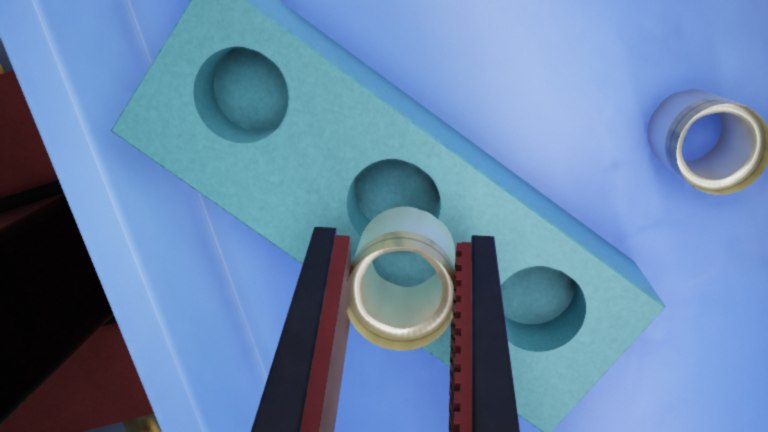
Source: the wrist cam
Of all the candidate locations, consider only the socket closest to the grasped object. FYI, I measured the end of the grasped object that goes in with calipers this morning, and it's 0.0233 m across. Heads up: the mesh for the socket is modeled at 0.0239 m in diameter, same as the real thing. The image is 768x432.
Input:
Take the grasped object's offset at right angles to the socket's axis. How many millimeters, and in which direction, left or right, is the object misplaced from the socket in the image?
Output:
5.5 mm, right

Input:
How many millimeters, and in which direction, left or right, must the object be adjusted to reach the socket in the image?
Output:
5.5 mm, left

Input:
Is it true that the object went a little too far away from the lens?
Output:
Yes

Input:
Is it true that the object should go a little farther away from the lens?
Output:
No

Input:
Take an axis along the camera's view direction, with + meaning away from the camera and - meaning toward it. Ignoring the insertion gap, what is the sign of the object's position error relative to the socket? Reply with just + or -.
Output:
+
